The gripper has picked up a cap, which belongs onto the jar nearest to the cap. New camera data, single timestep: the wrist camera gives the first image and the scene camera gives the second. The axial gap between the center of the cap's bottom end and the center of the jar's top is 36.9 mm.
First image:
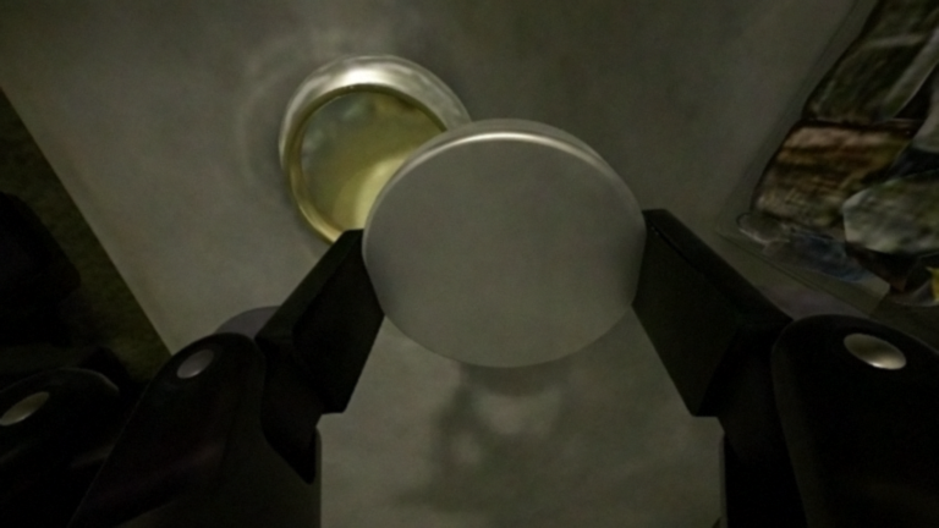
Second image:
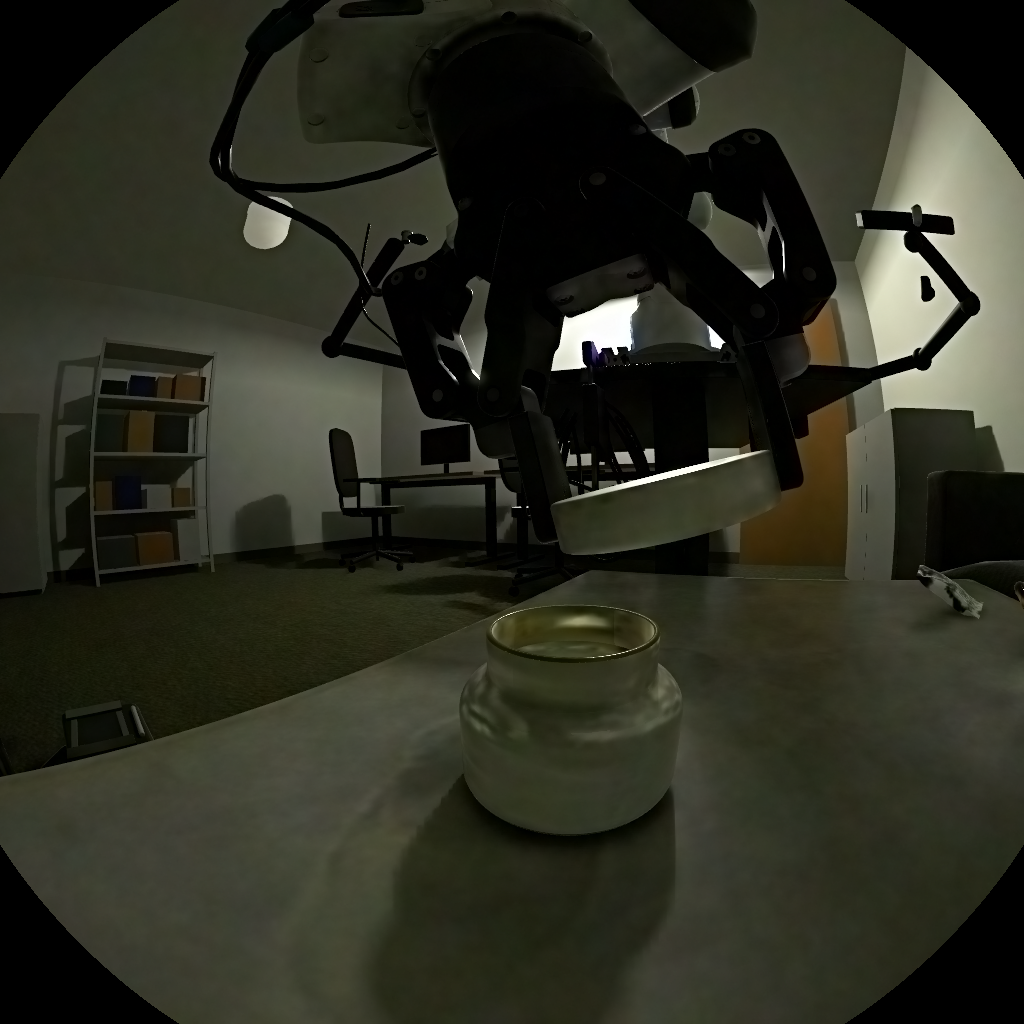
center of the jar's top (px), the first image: [377, 185]
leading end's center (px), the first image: [498, 250]
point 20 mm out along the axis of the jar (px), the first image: [369, 202]
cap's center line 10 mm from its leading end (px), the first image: [499, 272]
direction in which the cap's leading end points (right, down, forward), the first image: [0.08, -0.56, 0.82]
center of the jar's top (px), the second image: [573, 626]
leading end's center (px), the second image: [671, 521]
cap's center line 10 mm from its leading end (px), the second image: [662, 486]
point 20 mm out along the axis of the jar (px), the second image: [573, 569]
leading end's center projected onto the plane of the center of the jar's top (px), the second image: [665, 647]
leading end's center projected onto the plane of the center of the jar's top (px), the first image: [477, 206]
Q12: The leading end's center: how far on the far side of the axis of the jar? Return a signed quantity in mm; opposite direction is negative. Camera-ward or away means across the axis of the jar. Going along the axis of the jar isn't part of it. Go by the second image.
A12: -18.9
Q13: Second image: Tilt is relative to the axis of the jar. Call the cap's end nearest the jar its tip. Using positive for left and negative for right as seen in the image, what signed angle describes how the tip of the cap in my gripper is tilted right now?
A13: -13.3°
